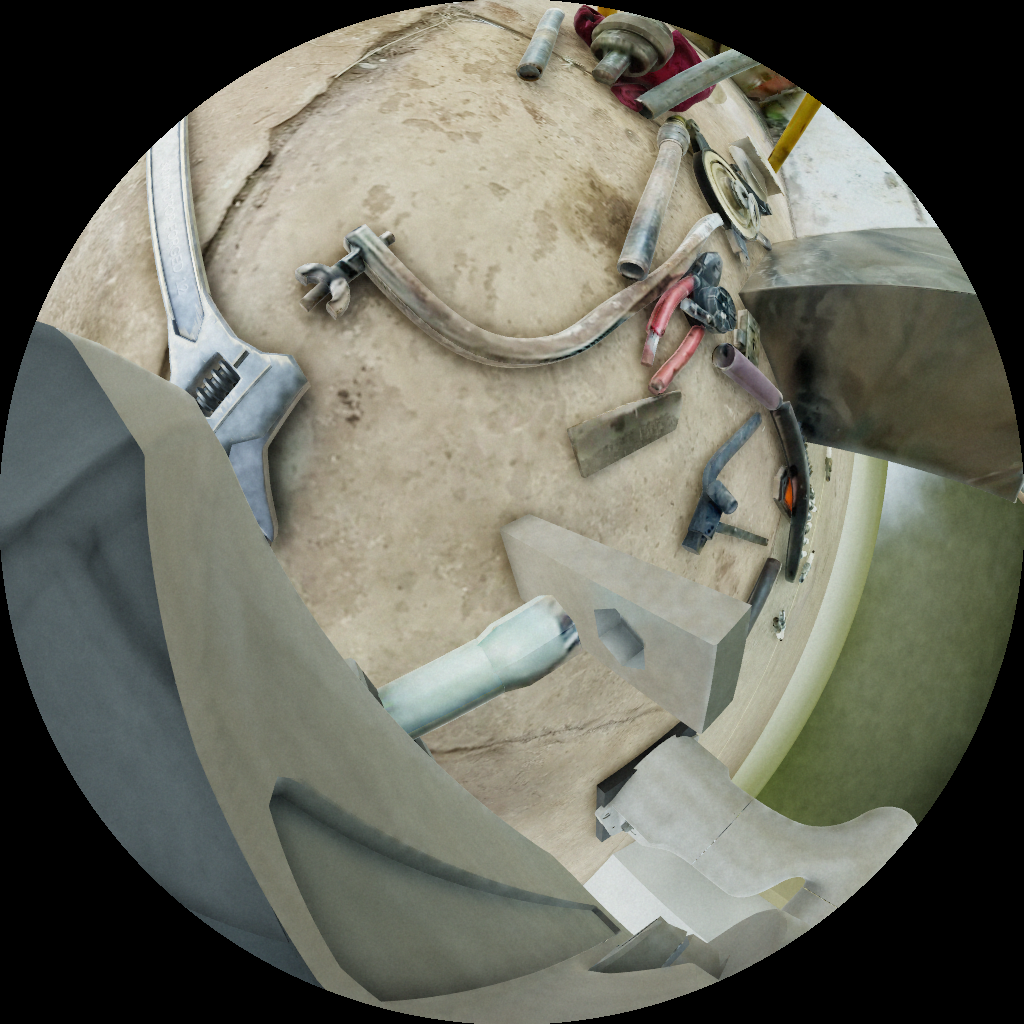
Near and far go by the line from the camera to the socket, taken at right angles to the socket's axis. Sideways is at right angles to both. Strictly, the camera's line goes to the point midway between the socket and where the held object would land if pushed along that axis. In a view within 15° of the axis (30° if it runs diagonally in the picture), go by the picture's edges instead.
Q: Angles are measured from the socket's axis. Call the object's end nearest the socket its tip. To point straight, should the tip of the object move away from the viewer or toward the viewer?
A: away

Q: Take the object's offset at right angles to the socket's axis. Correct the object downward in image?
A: Yes
